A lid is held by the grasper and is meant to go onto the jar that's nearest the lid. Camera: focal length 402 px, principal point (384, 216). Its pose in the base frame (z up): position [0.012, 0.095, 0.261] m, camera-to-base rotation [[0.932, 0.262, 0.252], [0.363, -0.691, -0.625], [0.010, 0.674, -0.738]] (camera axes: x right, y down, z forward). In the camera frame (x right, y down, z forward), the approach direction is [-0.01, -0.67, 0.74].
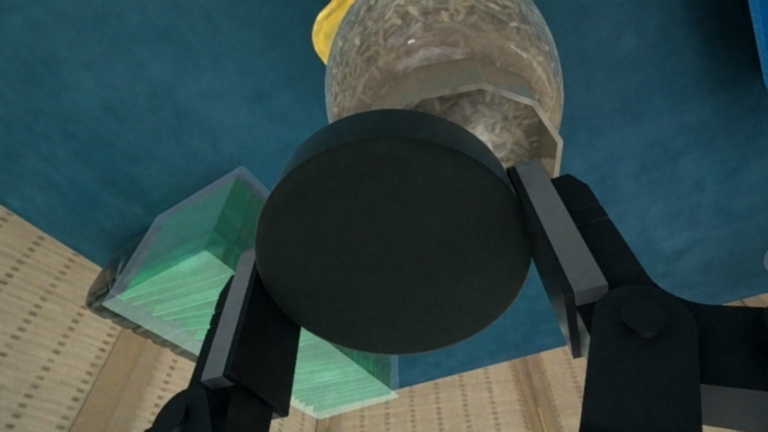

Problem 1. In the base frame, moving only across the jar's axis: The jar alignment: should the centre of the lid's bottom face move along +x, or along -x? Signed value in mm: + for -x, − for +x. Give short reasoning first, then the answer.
Move right ≈ 19.3 mm, along [0.85, 0.52, 0.00]
Move farther from the camera ≈ -1.9 mm, along [0.52, -0.85, 0.00]
x: 19.3 × 0.85 + -1.9 × 0.52 = 15.4 mm
Final answer: -15.4
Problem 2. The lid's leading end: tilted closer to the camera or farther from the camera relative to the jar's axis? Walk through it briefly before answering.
If it were straight, the lid would be seen about 43° from end-on
It's seen about 35° from end-on
Its rear end leans 43 - 35 = 8° closer to the camera, so its leading end points farther from the camera
Final answer: Farther
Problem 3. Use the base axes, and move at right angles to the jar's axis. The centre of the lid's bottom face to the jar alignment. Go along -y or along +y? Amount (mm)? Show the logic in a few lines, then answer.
Move right ≈ 19.3 mm, along [0.85, 0.52, 0.00]
Move farther from the camera ≈ -1.9 mm, along [0.52, -0.85, 0.00]
y: 19.3 × 0.52 + -1.9 × -0.85 = 11.7 mm
Final answer: 11.7 mm +y
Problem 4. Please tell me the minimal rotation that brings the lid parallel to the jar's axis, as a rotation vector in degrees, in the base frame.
[7, 5, 0]
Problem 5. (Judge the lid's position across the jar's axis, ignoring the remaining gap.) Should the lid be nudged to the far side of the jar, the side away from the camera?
No
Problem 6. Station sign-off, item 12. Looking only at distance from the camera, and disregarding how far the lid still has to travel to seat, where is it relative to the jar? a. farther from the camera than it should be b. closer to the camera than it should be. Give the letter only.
a
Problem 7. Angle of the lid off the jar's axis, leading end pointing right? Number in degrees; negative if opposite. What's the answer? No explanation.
1
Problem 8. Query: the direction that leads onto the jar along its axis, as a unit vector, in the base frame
[0.00, 0.00, -1.00]
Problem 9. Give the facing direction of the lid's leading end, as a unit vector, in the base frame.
[0.09, -0.12, -0.99]
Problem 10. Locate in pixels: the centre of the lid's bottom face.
(392, 221)
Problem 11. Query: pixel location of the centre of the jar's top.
(458, 180)
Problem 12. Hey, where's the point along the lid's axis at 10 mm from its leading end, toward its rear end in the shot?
(392, 244)
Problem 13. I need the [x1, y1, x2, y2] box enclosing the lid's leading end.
[275, 106, 512, 303]
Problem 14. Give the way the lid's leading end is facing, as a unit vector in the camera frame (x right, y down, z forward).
[0.03, -0.56, 0.83]
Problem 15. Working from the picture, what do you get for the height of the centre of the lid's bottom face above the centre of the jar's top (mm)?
10.9
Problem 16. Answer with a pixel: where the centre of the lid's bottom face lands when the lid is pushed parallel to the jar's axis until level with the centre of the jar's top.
(391, 195)
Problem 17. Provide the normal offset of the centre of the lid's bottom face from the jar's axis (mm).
19.4
